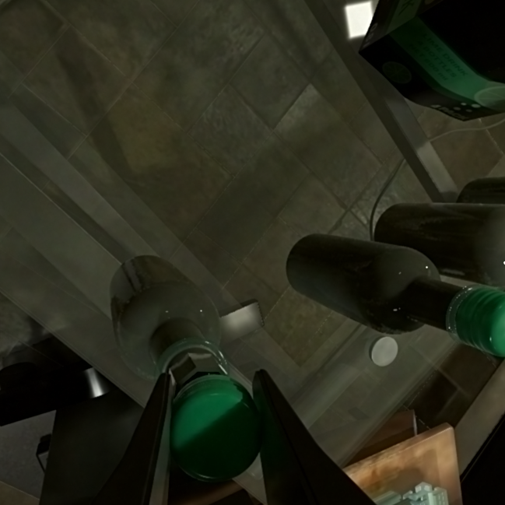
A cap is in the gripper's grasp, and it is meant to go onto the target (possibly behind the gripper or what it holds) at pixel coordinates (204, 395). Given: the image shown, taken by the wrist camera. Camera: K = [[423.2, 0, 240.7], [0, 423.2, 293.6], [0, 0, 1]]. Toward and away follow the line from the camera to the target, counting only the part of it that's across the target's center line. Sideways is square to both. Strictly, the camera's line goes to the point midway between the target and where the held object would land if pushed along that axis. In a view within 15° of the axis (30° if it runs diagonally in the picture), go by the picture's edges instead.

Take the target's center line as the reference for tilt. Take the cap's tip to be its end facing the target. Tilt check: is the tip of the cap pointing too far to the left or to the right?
right
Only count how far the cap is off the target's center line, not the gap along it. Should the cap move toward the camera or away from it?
toward
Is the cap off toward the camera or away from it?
away
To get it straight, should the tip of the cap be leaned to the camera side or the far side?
Lean it 15° to the camera side.
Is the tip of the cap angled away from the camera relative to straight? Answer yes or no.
yes
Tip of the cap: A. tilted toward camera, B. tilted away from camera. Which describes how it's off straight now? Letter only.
B
